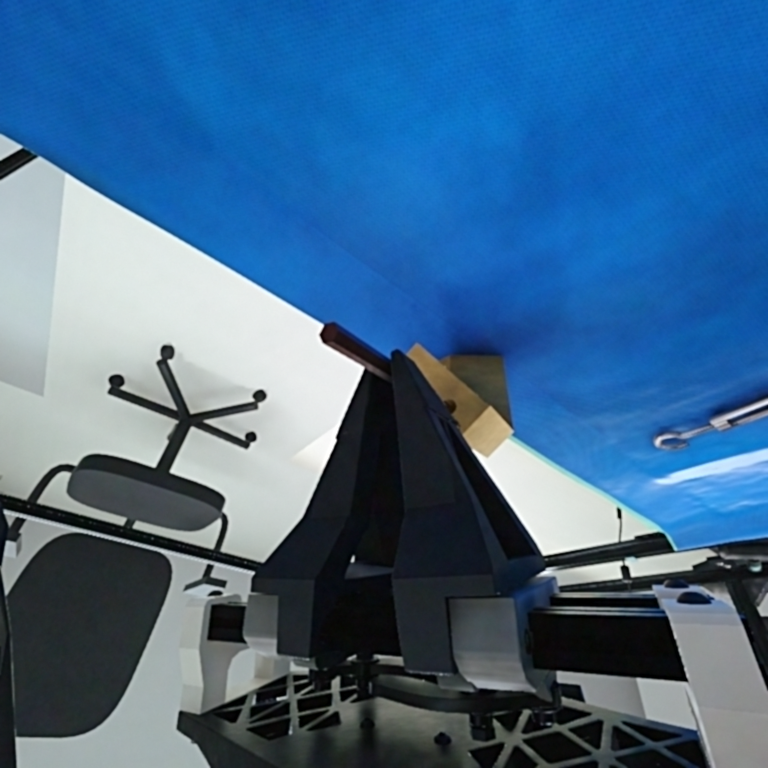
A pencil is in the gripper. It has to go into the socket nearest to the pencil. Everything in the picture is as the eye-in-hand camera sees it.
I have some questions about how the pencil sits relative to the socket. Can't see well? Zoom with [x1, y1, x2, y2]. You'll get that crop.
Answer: [400, 360, 500, 460]
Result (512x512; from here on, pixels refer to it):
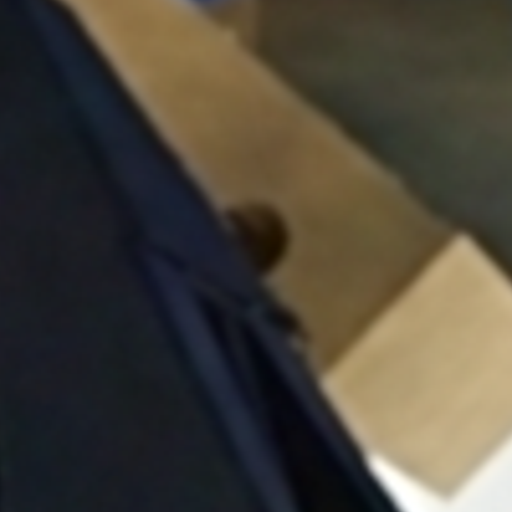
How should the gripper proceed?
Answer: Swing the pencil's rear end 2° up in the image, pivoting on its leading end. Then push it straight in.
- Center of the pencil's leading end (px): x=235, y=233
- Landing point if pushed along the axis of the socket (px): x=245, y=241
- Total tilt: 3°
